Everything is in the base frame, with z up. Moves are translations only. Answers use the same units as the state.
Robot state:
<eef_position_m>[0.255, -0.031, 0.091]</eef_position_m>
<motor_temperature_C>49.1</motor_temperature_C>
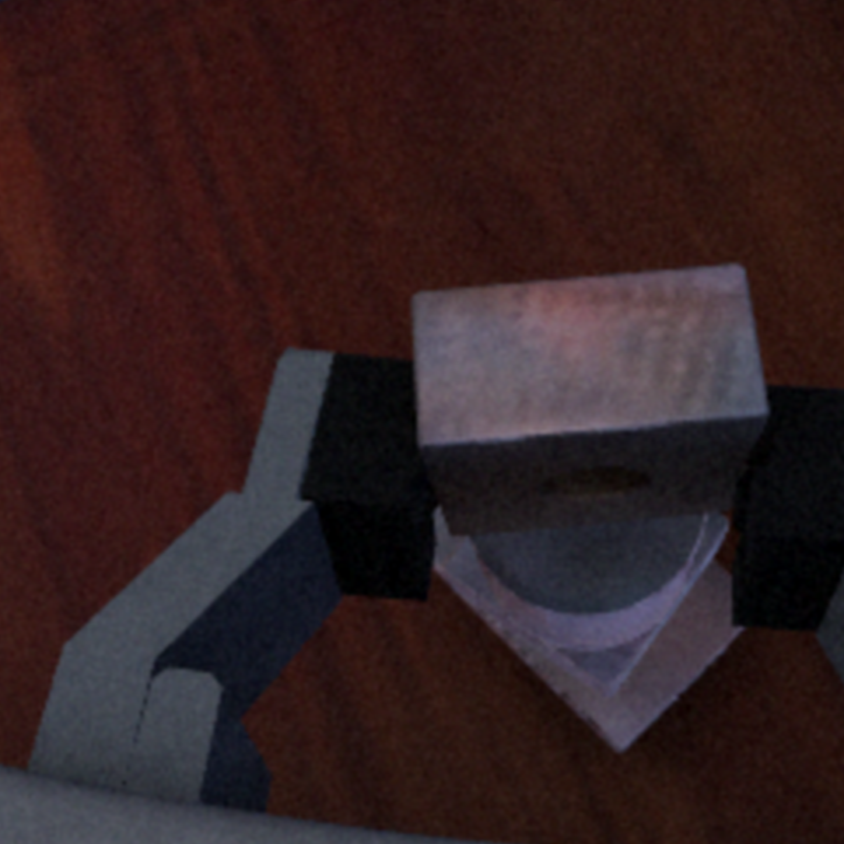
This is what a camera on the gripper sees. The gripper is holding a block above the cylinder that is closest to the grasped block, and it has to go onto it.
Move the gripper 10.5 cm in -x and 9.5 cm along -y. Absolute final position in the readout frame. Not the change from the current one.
[0.150, -0.126, 0.091]
